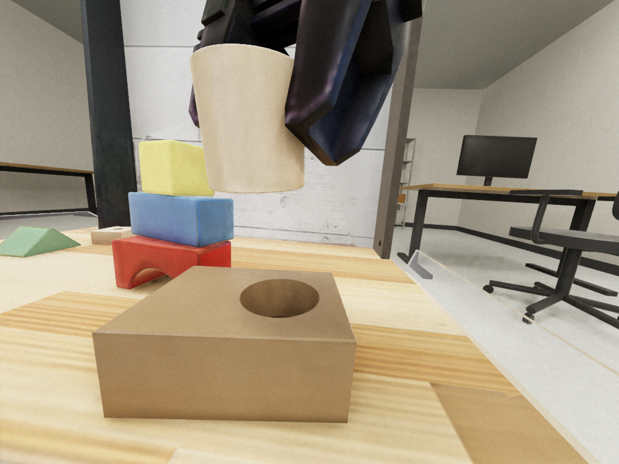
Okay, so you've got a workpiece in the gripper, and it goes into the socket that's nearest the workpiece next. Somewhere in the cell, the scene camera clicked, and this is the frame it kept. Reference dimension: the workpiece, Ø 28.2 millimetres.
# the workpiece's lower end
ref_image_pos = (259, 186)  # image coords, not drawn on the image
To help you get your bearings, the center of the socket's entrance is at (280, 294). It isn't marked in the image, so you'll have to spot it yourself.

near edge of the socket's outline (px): (282, 317)
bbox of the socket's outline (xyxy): [239, 278, 319, 317]
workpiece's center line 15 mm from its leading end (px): (255, 133)
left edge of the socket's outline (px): (240, 295)
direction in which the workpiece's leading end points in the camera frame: [-0.01, 0.94, 0.34]

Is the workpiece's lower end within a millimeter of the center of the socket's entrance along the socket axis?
no
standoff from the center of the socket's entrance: 38.7 mm
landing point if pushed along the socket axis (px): (257, 301)
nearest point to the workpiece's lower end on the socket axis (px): (284, 188)

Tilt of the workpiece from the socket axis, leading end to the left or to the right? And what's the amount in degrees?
right, 4.7 degrees

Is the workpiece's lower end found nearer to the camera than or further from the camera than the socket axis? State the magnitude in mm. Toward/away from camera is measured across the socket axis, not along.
nearer, 4.1 mm

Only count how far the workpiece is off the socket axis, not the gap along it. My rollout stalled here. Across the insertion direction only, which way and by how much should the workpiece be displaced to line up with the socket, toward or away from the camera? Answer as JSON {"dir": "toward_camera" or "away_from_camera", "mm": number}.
{"dir": "away_from_camera", "mm": 4.1}

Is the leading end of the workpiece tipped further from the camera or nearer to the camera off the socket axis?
further

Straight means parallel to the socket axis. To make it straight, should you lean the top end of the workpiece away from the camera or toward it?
away
